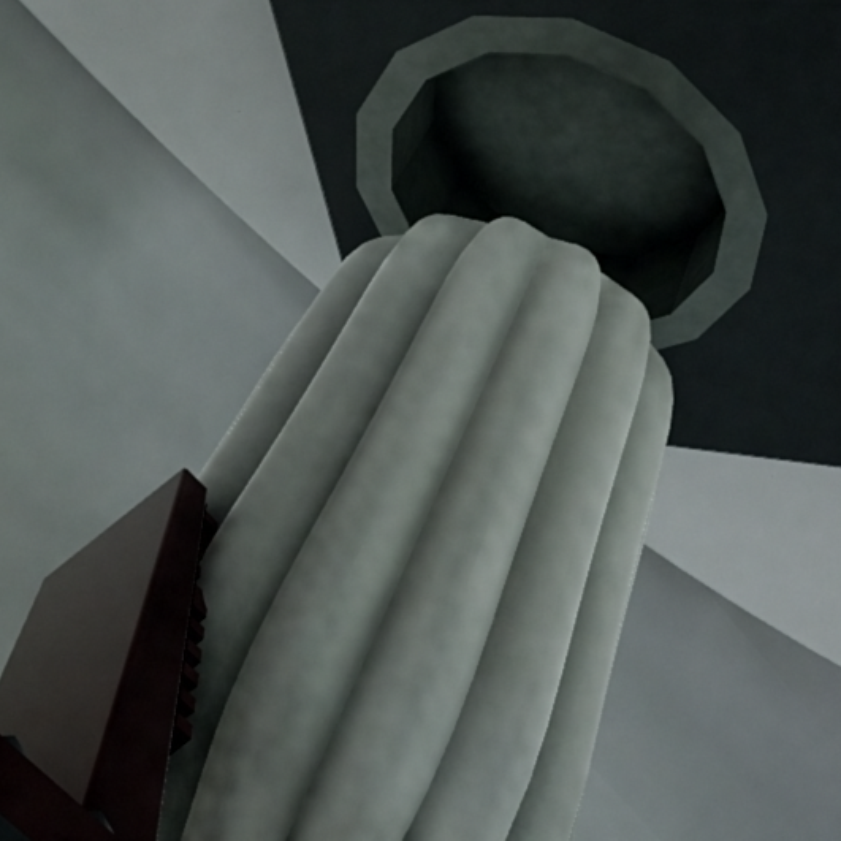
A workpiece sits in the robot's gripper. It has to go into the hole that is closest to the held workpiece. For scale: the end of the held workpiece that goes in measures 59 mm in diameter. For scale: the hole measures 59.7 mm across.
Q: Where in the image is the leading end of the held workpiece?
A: (506,334)
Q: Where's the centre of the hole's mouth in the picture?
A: (552,200)
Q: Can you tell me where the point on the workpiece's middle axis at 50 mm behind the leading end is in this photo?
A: (405,566)
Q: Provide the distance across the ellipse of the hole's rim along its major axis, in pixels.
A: 345 px
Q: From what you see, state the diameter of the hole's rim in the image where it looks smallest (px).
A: 261 px
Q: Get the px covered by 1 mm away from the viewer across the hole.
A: 4.4
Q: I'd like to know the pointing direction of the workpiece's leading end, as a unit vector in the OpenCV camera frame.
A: [0.28, -0.56, 0.78]
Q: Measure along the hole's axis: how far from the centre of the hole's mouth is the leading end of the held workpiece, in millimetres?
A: 28.4 mm
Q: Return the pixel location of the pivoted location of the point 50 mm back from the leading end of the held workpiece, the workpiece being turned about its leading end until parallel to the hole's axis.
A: (393,581)
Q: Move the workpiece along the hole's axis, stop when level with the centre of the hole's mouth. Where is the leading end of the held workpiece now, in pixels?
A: (556,224)
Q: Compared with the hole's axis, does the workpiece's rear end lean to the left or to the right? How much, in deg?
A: Right, 0.6°
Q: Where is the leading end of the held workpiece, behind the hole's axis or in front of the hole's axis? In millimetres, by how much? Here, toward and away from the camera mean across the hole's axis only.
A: Behind, 4.5 mm
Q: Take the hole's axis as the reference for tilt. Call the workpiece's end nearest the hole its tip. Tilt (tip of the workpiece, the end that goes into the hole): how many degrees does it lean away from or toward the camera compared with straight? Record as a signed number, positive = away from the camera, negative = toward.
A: 4.9°
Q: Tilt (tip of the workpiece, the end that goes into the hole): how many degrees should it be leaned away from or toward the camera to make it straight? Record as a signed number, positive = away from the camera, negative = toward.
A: -4.9°
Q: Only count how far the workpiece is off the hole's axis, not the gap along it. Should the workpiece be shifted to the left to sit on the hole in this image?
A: Yes
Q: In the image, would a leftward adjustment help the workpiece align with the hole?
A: Yes
